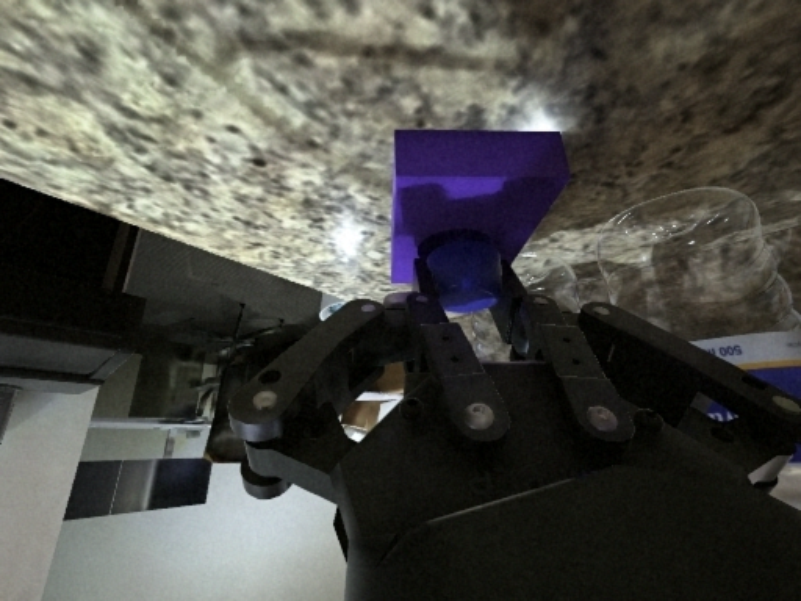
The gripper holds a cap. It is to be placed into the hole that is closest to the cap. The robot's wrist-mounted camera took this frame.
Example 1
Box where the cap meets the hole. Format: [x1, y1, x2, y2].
[400, 190, 570, 360]
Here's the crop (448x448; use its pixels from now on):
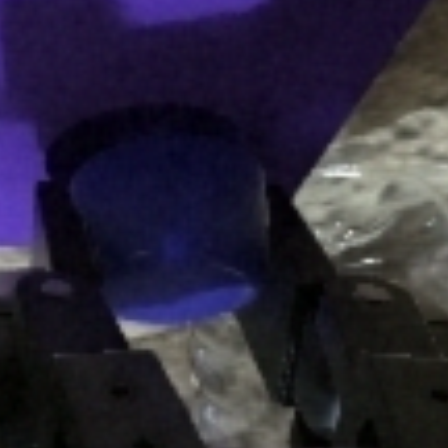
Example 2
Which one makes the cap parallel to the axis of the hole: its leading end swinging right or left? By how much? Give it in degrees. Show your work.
Leading end at (165, 185)
20 mm back along its center line: (173, 295)
If it were straight, that would be at (176, 297)
The difference has a component of 2.6 px left
At about 6.51 px/mm, that's 2.6 / 6.51 = 0.4 mm
Its rear end leans asin(0.4 / 20) = 1° that way, so its leading end points right
Answer: 1 degree left
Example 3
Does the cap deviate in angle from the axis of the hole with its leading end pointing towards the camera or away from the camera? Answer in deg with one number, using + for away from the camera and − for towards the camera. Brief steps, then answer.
If it were straight, the cap would be seen about 63° from end-on
It's seen about 59° from end-on
Its rear end leans 63 - 59 = 4° towards the camera, so its leading end points away from the camera
Answer: 4
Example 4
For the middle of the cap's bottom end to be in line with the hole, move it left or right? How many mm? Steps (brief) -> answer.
Leading end at (165, 185), hole at (143, 157)
Gap along the axis ≈ 4.6 mm
Pushed straight in, it lands at (162, 160)
Its miss has a component of 18.6 px right
Scale that way ≈ 6.14 px/mm
Offset = 18.6 / 6.14 = 3.0 mm
Answer: 3.0 mm left
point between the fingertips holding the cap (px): (153, 233)
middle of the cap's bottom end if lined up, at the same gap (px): (145, 182)
